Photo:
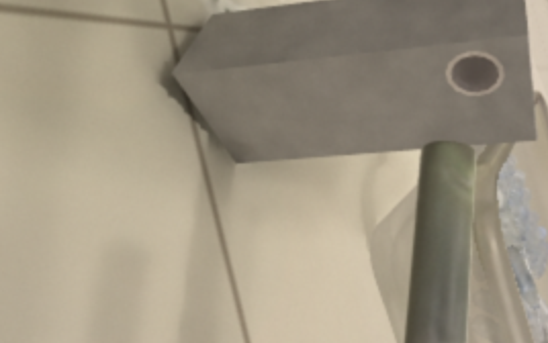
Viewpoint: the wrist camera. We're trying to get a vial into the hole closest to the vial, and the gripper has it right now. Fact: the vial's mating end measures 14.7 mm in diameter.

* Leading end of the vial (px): (448,147)
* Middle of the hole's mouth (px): (474,74)
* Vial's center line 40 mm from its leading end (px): (437,311)
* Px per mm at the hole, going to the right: 3.1
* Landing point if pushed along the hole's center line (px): (454,62)
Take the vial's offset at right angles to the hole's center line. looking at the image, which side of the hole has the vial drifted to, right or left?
left
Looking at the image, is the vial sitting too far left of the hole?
Yes
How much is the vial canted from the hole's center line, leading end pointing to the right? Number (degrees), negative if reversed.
1
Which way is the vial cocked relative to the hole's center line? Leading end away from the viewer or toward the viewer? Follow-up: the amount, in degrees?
Toward, 25°
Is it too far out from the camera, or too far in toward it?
Too far in toward the camera, 5 mm.
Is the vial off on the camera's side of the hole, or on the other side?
the camera's side
